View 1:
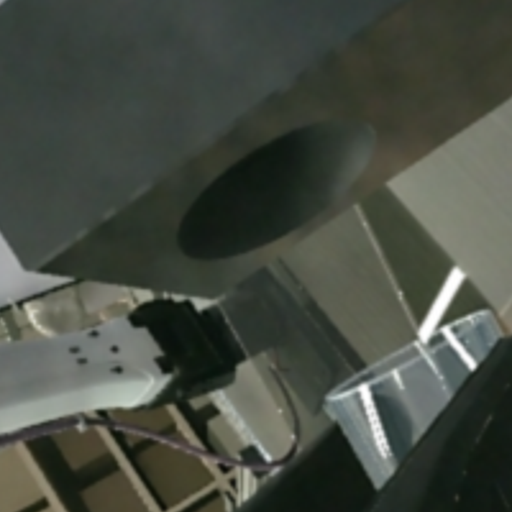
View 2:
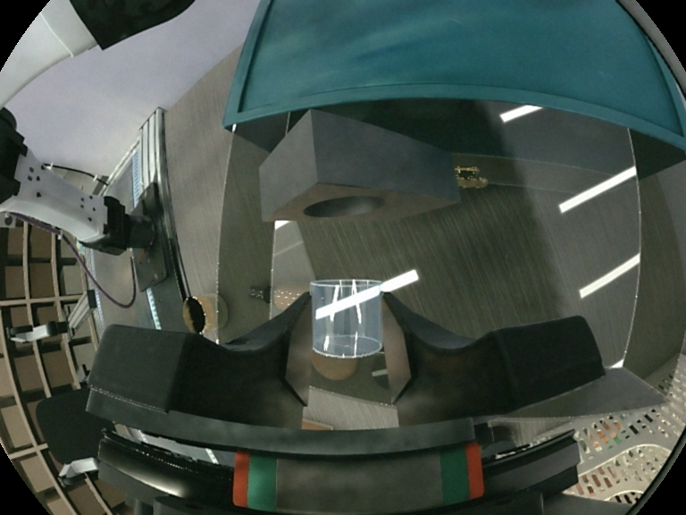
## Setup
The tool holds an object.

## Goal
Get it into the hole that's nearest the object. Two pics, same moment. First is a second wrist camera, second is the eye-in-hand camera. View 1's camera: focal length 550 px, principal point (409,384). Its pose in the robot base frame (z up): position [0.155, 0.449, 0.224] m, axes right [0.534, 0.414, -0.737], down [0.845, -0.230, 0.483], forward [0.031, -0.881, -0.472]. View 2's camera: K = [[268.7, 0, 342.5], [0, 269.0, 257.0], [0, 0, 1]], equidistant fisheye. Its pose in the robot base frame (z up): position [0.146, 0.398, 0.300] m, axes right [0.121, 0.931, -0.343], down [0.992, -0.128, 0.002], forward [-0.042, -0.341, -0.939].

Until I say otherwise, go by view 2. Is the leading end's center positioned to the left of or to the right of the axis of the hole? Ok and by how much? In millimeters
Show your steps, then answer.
Leading end at (346,281), hole at (344,207)
Gap along the axis ≈ 36.8 mm
Pushed straight in, it lands at (338,213)
Its miss has a component of 7.1 px left
Scale that way ≈ 1.94 px/mm
Offset = 7.1 / 1.94 = 3.7 mm
So: 3.7 mm left
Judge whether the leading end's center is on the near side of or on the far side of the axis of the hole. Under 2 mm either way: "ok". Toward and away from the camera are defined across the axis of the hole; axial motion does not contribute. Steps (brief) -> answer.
View 2: leading end at (346,281), hole at (344,207)
View 1: leading end at (406,352), hole at (281,196)
Let g be the gap along the axis, d the offset away from view 2's camera, and s the offset to the right in view 2
s ≈ -3.7 mm
In view 2 it looks 38.2 mm out along the axis: 0.98 g + 0.22 d = 38.2
In view 1 it looks 4.6 mm across the axis (right is positive): 0.69 d + 0.72 s = 4.6
Solving: g = 36.6 mm, d = 10.5 mm
So: Far side
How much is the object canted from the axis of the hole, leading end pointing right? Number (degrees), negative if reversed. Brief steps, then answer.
Leading end at (346,281)
30 mm back along its center line: (346,337)
If it were straight, that would be at (353,337)
The difference has a component of 6.5 px left
At about 1.86 px/mm, that's 6.5 / 1.86 = 3.5 mm
Its back end leans asin(3.5 / 30) = 7° that way, so its leading end points right
So: 7
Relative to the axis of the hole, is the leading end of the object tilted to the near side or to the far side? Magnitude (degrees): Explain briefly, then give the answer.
Leading end at (346,281)
30 mm back along its center line: (346,337)
If it were straight, that would be at (353,337)
The difference has a component of 0.4 px to the far side
At about 0.47 px/mm, that's 0.4 / 0.47 = 0.9 mm
Its back end leans asin(0.9 / 30) = 2° that way, so its leading end points to the near side
So: 2° to the near side
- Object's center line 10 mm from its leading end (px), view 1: (429,394)
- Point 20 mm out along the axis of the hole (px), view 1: (339,287)
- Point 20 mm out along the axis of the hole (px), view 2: (349,247)
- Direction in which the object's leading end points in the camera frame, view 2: [0.00, -1.00, 0.01]
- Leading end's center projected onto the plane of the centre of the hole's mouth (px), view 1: (310,200)
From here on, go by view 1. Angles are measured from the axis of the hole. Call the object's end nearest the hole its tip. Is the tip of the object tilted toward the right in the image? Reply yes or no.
yes
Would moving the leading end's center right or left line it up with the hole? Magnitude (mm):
4.3 mm left
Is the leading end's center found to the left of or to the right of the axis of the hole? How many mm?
4.3 mm right
